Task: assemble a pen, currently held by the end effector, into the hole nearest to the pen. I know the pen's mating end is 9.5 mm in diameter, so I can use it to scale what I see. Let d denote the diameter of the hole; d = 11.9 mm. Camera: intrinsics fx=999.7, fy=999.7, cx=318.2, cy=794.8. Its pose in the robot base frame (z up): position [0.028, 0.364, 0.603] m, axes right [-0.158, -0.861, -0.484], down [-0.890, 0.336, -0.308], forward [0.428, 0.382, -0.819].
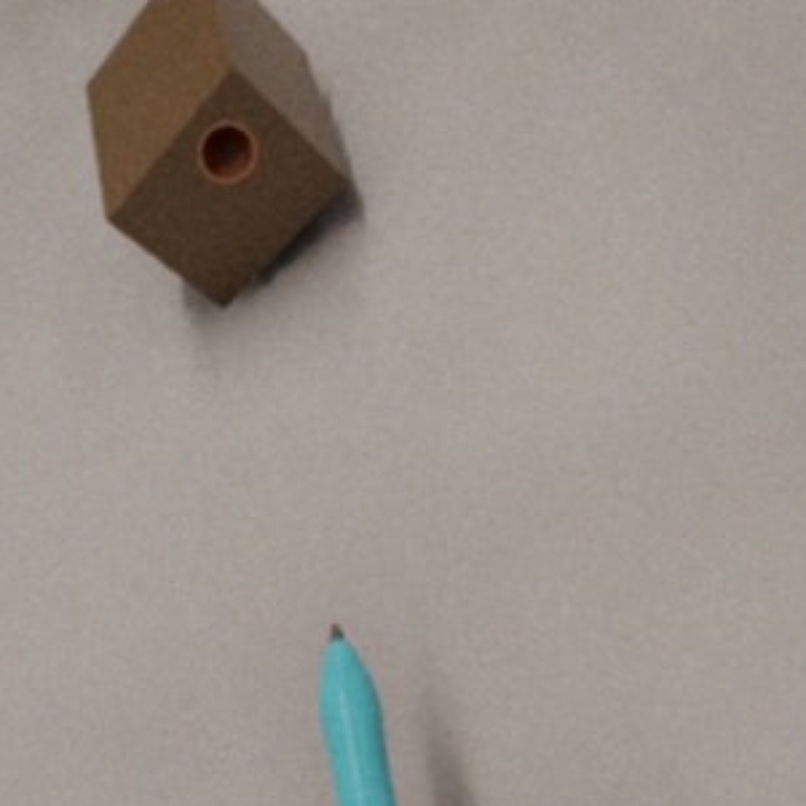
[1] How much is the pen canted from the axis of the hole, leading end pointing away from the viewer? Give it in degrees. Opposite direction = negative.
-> 4
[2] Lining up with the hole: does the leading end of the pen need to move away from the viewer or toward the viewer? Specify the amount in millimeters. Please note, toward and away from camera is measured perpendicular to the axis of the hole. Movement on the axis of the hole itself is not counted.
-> Away, 9 mm
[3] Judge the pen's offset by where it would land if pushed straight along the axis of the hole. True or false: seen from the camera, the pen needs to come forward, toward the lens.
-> False
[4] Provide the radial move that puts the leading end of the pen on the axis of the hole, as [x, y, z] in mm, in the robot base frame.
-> [-0.1, 1.7, -9.0]
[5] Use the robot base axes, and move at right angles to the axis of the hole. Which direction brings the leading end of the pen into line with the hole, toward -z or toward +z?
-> -z
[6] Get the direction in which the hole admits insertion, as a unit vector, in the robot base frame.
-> [1.00, 0.03, 0.00]
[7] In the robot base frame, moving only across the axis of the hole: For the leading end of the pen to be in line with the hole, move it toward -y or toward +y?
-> +y
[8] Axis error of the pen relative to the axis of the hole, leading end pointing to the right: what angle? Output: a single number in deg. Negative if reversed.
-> 3
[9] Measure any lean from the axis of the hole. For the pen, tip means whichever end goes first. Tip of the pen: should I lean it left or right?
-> Left.
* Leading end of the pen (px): (334, 623)
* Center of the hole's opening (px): (227, 153)
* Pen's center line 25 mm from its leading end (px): (357, 753)
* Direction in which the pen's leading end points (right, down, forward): [-0.13, -0.86, 0.49]
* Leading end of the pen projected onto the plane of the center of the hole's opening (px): (211, 114)
